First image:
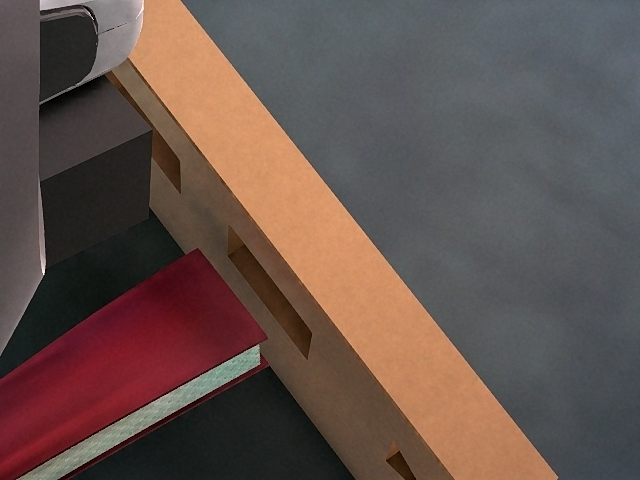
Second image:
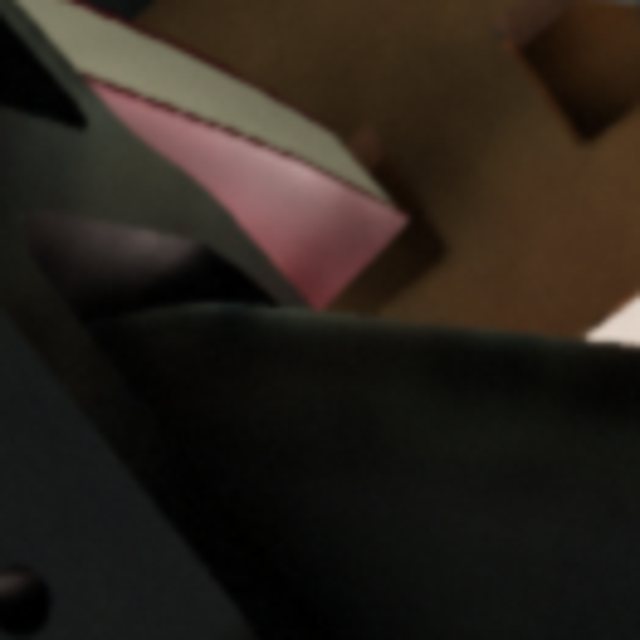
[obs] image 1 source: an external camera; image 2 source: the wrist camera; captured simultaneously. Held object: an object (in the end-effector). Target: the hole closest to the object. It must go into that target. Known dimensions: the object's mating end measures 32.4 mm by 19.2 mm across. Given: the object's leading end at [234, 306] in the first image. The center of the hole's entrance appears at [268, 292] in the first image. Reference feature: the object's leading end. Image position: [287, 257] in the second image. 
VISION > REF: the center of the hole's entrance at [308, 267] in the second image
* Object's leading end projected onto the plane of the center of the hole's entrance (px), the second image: [323, 273]
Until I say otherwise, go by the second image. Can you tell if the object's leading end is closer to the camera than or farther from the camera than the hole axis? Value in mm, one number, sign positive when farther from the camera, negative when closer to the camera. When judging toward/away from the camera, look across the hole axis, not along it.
-3
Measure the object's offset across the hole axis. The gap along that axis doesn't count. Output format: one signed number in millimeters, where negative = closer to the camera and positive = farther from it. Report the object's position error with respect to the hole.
-3
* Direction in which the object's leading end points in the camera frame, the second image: [0.55, 0.23, 0.80]
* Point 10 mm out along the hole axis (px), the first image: [238, 313]
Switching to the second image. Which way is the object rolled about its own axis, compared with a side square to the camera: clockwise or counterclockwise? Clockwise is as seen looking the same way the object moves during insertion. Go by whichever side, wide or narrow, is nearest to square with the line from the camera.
Clockwise
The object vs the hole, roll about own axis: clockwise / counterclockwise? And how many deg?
8° counterclockwise
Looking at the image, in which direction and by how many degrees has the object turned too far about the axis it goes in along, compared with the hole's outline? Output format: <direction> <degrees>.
counterclockwise 8
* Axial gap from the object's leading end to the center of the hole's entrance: 10 mm
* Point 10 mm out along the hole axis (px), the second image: [273, 252]
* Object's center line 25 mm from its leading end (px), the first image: [156, 356]
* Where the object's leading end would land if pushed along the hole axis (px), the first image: [265, 285]
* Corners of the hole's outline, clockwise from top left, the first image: [228, 222], [312, 332], [307, 360], [227, 255]
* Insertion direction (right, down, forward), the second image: [0.57, 0.25, 0.78]
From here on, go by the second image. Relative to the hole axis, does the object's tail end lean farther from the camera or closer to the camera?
Closer
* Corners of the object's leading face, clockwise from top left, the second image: [330, 126], [412, 221], [243, 388], [171, 289]
